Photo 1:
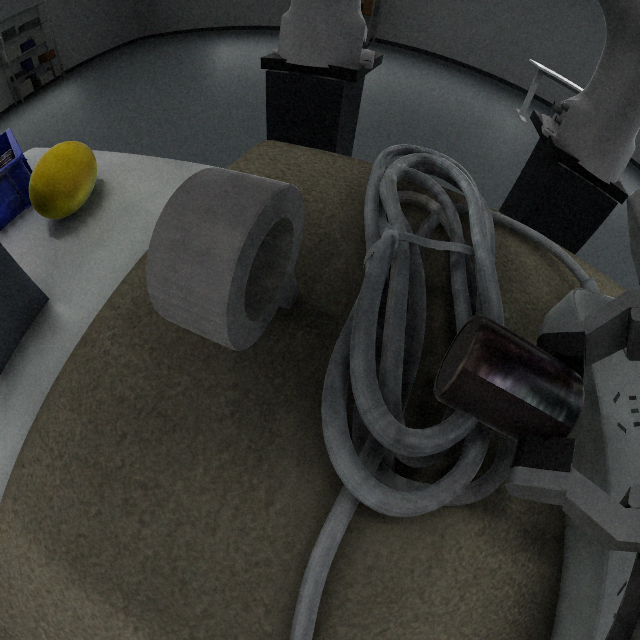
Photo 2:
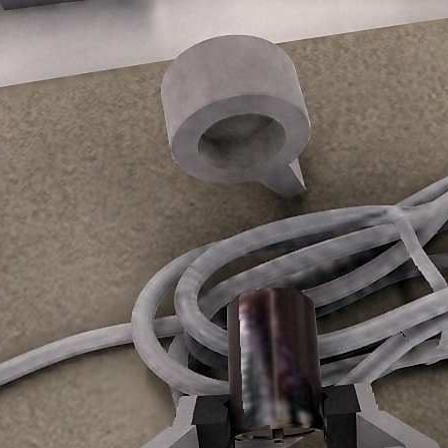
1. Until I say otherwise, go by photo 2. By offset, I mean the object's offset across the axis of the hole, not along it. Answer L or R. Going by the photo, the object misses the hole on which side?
L
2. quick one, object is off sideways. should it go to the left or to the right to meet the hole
to the right
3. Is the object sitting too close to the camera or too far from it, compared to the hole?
Too far
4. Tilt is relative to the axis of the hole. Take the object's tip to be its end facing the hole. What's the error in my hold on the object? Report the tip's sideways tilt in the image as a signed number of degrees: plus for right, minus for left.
8°
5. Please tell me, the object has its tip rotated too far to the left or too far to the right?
Too far to the right.
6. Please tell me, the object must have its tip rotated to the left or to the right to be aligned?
To the left.
